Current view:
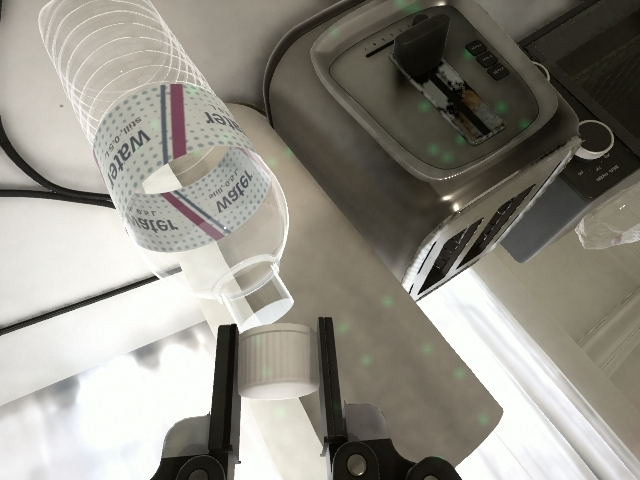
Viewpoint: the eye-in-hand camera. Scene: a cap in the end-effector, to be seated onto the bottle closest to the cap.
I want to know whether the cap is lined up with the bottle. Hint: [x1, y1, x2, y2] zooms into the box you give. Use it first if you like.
[180, 250, 360, 430]
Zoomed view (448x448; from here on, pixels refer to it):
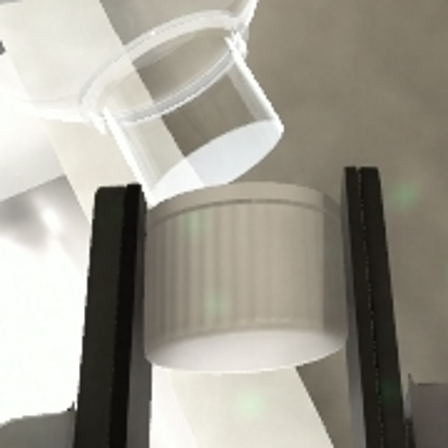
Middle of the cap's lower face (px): (242, 218)
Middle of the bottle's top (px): (218, 165)
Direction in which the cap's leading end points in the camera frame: [-0.09, -0.84, 0.54]
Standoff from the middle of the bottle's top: 9 mm
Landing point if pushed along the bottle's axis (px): (211, 162)
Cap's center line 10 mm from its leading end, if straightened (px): (278, 280)
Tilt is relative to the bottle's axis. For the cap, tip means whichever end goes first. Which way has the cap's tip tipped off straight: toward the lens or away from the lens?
Away from the lens, by 8°.
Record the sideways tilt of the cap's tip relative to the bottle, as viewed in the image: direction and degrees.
Right, 26°
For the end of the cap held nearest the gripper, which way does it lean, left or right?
left
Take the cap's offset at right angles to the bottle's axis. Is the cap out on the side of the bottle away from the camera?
No
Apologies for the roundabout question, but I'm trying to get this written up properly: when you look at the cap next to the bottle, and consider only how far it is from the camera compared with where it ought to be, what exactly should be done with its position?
Move it farther from the camera
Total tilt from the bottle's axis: 27°
